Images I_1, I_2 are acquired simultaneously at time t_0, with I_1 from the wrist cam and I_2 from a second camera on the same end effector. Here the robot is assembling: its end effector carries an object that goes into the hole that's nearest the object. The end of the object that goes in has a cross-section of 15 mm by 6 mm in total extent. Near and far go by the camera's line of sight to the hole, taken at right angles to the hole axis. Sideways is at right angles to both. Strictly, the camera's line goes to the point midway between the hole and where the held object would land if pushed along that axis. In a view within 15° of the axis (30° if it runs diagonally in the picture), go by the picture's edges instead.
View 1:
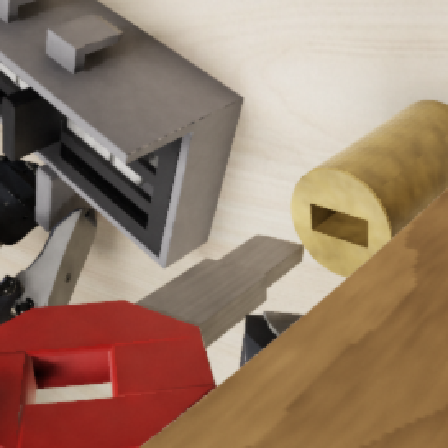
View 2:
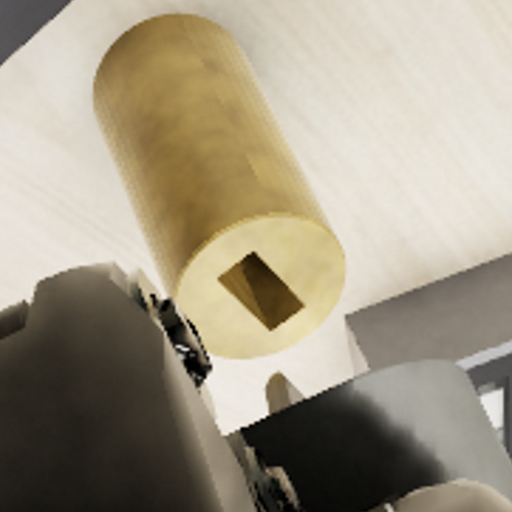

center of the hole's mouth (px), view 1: (338, 225)
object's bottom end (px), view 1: (285, 243)
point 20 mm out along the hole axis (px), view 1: (288, 264)
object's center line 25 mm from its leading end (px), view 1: (221, 289)
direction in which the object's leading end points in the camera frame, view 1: [0.59, -0.28, 0.76]
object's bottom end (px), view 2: (291, 389)
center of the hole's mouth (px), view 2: (262, 293)
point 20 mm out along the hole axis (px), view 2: (303, 384)
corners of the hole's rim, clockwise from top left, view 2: (215, 278), (253, 249), (306, 306), (270, 332)
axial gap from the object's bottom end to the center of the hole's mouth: 17 mm
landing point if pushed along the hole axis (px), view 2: (257, 313)
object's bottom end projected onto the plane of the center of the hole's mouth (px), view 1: (328, 211)

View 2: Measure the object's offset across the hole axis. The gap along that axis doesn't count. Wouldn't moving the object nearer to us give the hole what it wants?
Yes

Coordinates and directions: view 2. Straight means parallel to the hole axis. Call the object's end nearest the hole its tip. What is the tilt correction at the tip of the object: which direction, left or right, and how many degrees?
Left, 8.5°

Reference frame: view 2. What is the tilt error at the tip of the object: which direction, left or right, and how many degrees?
Right, 8.5°

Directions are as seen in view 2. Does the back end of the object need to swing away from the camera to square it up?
Yes

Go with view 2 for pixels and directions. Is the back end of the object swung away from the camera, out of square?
No

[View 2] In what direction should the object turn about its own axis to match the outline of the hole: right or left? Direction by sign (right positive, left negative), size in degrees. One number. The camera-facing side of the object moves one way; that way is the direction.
0.5
